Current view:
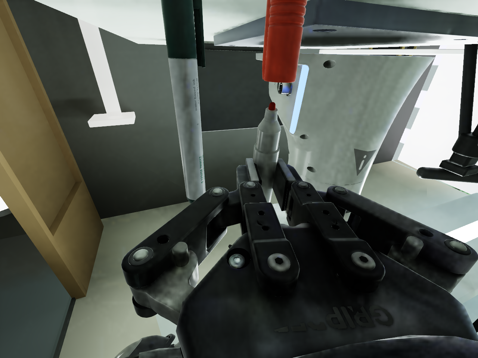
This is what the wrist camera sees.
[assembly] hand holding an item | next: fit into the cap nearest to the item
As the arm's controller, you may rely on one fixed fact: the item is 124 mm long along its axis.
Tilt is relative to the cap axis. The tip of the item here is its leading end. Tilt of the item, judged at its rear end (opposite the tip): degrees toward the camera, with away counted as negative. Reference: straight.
-10.6°
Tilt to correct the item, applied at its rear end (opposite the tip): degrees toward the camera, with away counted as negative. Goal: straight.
10.6°
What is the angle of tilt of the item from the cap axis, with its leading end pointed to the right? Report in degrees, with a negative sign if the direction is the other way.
+2.5
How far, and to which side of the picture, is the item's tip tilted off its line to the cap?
2.5° to the right
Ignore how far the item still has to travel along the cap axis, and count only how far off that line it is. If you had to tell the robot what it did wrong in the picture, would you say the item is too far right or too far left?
I'd say it's too far left.
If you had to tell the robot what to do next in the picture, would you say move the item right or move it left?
I'd say move it right.
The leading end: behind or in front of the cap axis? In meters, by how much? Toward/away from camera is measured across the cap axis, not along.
Hard to tell from this view: somewhere between 0.0150 m in front and 0.0080 m behind. A closer look or another angle would help.
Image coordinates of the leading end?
(272, 102)
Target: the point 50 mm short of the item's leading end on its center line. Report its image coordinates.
(263, 169)
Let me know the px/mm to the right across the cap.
1.9
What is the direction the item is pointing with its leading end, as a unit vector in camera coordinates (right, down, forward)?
[0.02, -0.75, -0.66]
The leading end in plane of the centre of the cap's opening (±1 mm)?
No
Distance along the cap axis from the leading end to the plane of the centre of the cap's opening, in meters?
0.0116 m
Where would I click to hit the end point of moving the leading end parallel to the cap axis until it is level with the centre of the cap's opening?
(274, 80)
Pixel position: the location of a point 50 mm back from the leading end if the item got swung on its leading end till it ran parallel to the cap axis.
(266, 177)
